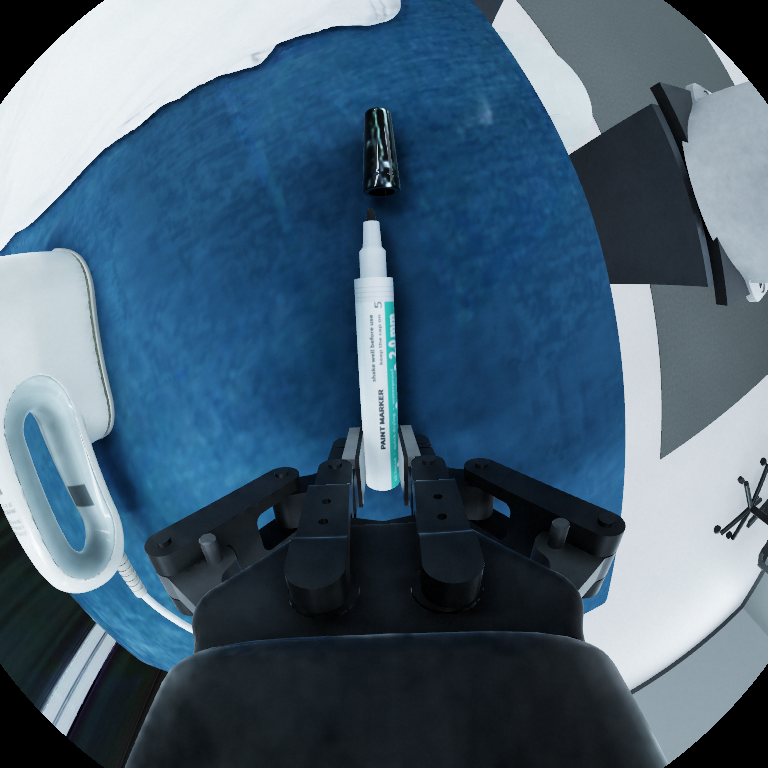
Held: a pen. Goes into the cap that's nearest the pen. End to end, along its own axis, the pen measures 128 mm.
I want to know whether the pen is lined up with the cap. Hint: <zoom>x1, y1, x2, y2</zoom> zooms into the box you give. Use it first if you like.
<zoom>290, 160, 410, 280</zoom>
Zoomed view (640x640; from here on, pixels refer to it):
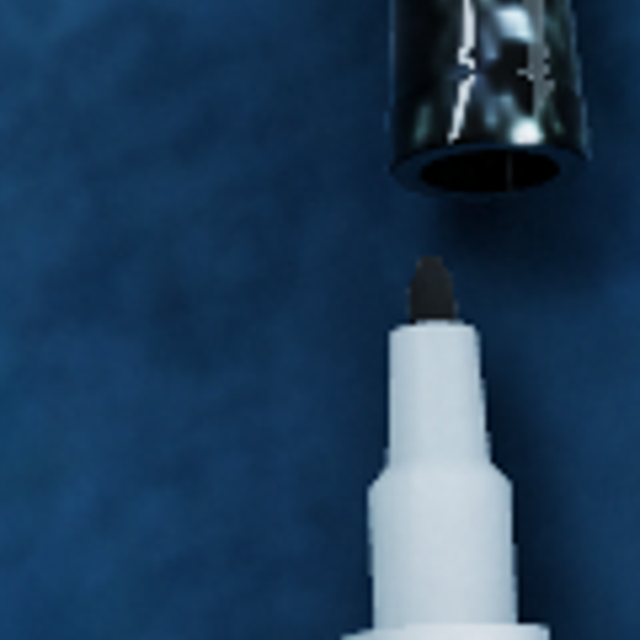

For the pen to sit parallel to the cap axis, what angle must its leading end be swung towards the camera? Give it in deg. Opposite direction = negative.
1.2

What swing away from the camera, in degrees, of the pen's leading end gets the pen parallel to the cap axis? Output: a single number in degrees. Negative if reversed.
-1.2

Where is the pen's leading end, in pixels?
(430, 257)

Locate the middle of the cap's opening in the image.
(489, 172)

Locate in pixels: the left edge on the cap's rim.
(417, 175)

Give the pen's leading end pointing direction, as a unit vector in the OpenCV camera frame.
[-0.04, -0.97, -0.23]

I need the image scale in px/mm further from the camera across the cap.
3.7

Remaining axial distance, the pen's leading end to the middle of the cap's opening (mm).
8.0 mm

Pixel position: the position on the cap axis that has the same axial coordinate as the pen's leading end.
(493, 260)

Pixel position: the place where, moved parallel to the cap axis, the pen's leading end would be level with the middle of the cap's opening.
(425, 168)
